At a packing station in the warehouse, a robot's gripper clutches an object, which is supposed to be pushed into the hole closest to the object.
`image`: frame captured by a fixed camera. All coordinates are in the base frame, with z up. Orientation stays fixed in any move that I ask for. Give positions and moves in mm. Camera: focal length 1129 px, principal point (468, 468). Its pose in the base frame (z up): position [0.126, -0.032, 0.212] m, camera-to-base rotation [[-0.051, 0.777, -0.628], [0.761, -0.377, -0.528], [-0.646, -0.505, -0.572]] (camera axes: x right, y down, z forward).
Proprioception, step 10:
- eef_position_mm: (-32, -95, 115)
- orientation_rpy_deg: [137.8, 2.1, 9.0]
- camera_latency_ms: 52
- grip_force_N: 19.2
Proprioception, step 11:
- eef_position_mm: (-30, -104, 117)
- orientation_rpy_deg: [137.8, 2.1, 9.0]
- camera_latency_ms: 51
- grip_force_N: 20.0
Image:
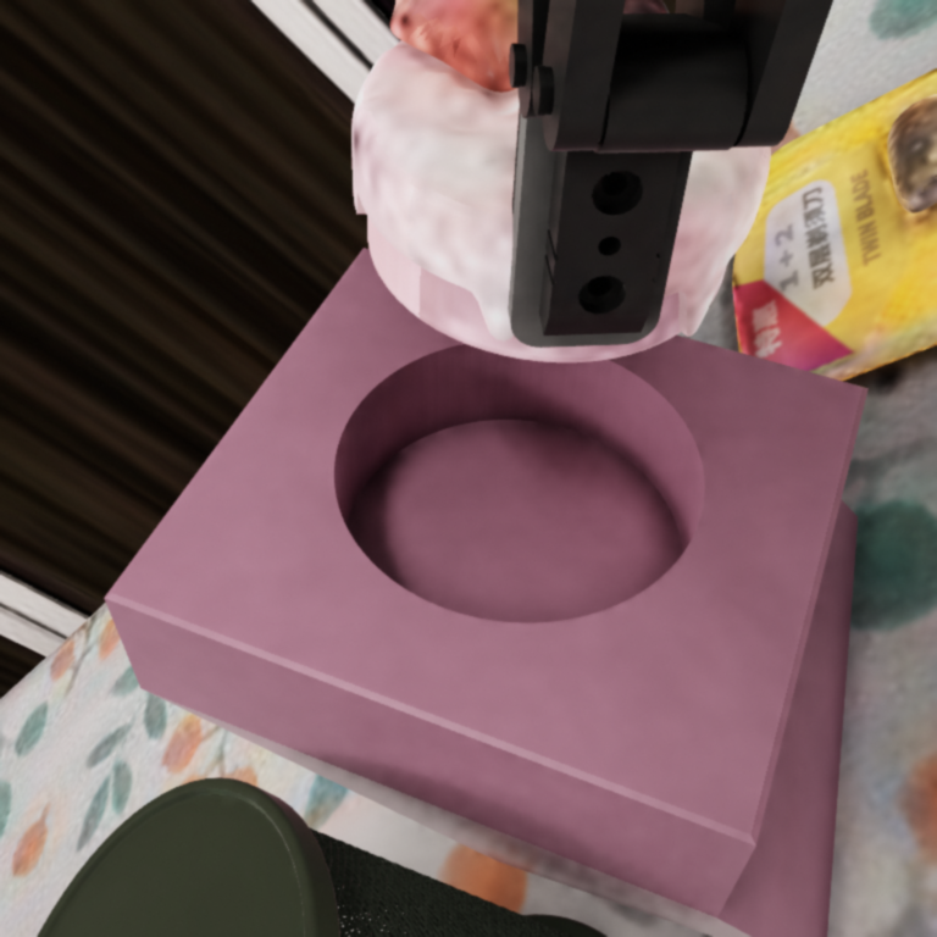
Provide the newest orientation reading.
[137.8, 2.1, 9.0]
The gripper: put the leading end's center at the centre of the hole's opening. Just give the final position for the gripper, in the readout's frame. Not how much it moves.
(-8, -129, 92)
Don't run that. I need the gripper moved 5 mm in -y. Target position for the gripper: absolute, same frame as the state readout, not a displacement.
(-30, -109, 117)
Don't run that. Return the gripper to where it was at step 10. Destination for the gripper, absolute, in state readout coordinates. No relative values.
(-32, -95, 115)
